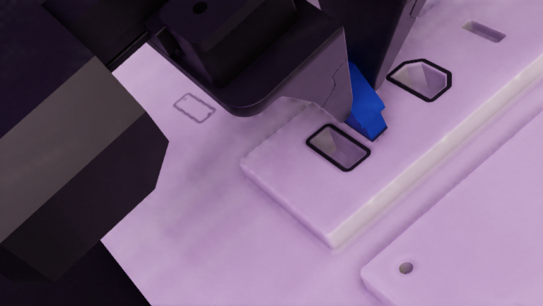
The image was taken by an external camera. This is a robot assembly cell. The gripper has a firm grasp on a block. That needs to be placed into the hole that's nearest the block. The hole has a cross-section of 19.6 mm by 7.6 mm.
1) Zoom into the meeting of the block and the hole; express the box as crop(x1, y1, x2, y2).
crop(270, 50, 440, 220)
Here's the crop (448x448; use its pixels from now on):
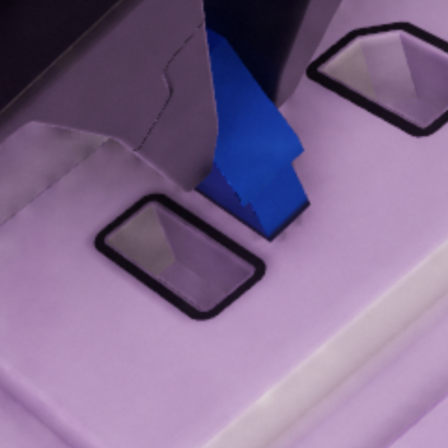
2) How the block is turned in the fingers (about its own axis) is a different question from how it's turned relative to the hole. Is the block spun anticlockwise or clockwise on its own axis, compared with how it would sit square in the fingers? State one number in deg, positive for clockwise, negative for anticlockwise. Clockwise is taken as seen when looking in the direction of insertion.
1
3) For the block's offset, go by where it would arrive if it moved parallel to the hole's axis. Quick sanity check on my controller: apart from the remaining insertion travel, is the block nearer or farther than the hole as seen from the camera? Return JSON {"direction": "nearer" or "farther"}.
{"direction": "farther"}
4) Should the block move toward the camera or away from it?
toward
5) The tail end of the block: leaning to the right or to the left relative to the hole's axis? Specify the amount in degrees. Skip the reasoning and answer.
Left, 4 degrees
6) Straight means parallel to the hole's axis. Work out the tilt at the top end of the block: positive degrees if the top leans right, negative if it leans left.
-4°
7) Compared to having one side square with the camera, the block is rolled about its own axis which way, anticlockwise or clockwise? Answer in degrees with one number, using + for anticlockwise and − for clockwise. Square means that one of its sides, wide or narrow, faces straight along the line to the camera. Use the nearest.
22
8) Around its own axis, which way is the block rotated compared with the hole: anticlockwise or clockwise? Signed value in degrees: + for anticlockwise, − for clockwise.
0
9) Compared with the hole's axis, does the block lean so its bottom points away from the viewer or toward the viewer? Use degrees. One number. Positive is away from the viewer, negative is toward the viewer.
4
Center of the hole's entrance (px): [177, 254]
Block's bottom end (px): [240, 189]
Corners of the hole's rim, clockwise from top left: [106, 239], [152, 202], [253, 270], [205, 310]
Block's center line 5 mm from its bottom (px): [227, 163]
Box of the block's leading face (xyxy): [173, 139, 311, 242]
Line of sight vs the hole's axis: 47 degrees
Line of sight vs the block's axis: 43 degrees
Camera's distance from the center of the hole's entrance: 25.1 cm
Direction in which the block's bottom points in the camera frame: [0.39, 0.58, 0.71]
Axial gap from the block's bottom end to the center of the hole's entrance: 2.9 mm
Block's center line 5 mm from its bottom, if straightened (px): [229, 160]
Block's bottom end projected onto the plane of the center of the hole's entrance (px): [247, 206]
